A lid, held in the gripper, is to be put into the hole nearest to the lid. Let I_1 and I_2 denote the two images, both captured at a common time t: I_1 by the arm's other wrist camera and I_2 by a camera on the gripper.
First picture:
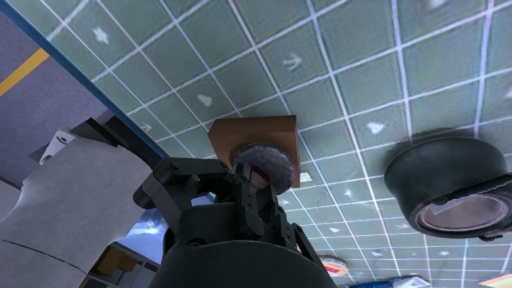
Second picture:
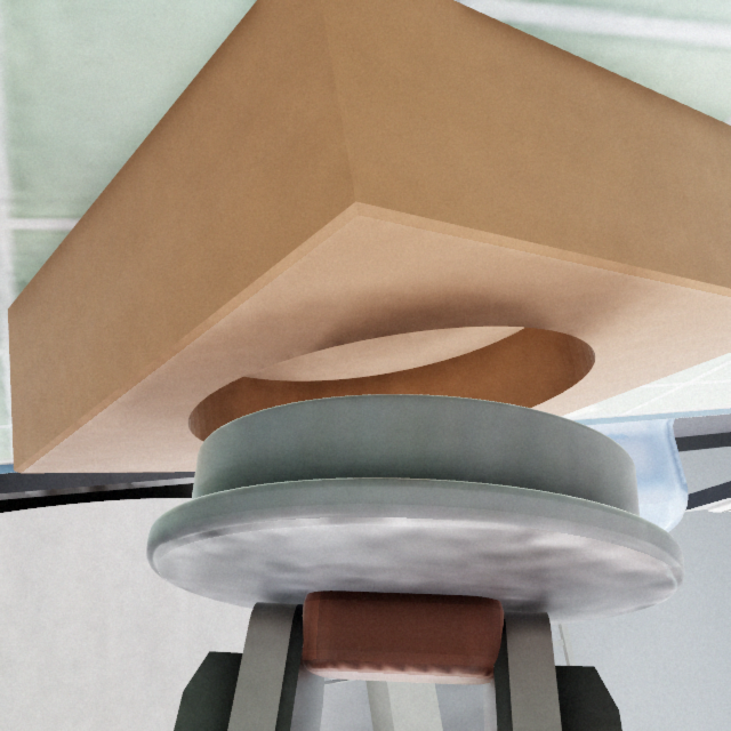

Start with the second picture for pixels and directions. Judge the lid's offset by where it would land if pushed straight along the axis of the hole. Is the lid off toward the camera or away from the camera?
toward the camera

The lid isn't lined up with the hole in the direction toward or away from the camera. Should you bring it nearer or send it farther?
Farther

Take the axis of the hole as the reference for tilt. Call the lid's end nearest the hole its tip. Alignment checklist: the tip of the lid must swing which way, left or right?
left

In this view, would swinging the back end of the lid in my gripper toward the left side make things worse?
Yes

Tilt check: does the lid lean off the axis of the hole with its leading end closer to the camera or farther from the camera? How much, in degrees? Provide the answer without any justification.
Farther, 8 degrees
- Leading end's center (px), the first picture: (265,164)
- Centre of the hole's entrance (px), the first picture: (255,162)
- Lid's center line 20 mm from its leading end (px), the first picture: (261,176)
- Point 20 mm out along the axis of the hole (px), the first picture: (251,176)
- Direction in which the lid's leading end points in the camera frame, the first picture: [0.25, -0.48, 0.84]
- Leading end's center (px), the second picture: (413,476)
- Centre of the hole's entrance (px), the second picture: (392,402)
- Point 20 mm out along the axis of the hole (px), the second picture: (415,534)
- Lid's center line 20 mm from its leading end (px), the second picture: (408,647)
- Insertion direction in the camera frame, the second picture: [-0.16, -0.94, 0.30]
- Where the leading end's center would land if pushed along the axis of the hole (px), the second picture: (392,357)
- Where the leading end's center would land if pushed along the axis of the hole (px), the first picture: (267,153)

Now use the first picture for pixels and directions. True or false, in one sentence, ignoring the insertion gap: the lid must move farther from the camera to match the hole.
True, it must move farther from the camera.

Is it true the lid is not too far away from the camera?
Yes
